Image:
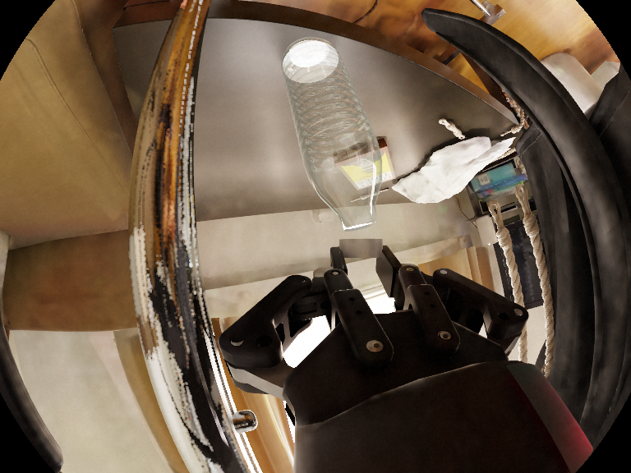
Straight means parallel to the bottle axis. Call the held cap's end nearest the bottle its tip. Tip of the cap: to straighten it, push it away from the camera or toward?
Away
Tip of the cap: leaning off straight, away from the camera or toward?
Toward
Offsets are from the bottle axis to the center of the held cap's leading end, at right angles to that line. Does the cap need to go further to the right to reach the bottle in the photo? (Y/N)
Y
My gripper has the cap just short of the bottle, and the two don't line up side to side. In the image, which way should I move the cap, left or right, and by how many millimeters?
Right, 2.3 mm
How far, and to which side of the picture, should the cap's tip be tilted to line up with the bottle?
13.9° to the left
